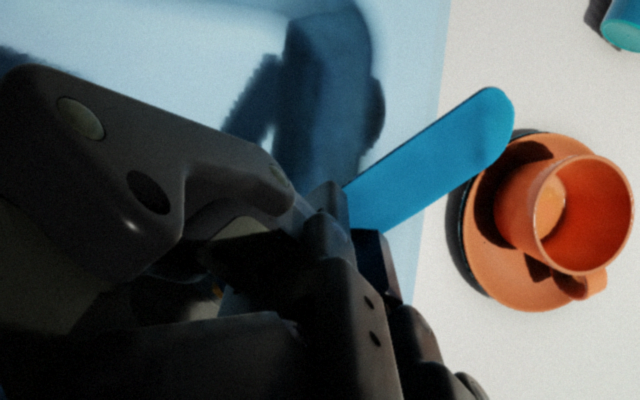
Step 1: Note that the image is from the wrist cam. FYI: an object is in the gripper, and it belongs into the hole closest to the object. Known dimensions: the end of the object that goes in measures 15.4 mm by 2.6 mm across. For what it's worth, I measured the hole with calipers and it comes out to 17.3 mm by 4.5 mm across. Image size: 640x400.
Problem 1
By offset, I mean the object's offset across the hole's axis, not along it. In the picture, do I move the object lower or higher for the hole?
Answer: Move it lower in the picture.
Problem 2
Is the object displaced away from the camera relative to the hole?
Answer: No
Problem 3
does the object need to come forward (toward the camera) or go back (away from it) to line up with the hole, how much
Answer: back, 2.3 mm
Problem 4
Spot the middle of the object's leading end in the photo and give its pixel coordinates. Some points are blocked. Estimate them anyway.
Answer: [226, 293]
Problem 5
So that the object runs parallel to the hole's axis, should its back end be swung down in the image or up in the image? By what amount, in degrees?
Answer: up, 5°
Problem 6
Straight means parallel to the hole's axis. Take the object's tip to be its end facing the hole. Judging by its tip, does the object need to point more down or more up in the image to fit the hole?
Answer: down
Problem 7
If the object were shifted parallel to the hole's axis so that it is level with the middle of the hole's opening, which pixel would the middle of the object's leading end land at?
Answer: [223, 296]
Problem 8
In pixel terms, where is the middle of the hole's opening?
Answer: [234, 303]
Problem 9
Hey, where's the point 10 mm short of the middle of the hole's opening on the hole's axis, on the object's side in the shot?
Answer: [254, 286]
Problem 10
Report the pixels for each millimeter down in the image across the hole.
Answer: 3.1
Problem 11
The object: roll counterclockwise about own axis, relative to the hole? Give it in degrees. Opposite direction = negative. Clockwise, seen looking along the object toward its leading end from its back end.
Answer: -10
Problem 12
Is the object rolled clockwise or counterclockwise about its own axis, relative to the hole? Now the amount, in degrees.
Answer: clockwise, 10°
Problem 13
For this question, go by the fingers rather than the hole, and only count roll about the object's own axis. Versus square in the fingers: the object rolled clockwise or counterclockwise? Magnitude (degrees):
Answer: clockwise, 7°
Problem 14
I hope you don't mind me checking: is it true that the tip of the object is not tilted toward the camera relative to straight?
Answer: Yes
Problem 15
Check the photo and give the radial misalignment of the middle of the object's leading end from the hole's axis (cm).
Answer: 0.46 cm
